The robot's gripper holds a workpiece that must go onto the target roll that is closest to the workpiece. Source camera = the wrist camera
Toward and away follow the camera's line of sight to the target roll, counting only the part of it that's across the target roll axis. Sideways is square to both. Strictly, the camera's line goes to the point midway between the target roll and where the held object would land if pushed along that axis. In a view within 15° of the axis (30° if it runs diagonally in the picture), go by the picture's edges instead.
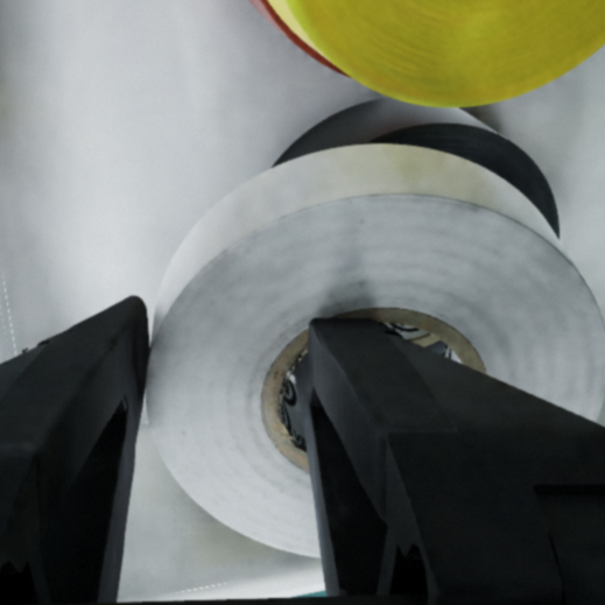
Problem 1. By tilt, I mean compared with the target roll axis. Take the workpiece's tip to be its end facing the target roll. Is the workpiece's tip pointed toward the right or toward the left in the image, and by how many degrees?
Toward the right, 12°

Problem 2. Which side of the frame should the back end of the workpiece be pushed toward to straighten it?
Right

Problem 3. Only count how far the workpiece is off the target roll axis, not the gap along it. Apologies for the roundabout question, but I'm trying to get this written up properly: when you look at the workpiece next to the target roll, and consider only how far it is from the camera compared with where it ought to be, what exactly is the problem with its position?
It's too close to the camera

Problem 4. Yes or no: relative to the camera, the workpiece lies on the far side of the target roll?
No

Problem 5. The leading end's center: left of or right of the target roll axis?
Left
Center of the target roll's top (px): (414, 278)
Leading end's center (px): (361, 338)
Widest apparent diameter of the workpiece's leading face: 422 px
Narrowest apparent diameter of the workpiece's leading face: 342 px
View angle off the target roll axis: 37 degrees
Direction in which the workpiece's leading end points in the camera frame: [0.01, -0.55, 0.84]
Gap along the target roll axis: 24.2 mm
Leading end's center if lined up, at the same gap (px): (466, 336)
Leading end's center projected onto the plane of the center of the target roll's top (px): (319, 278)
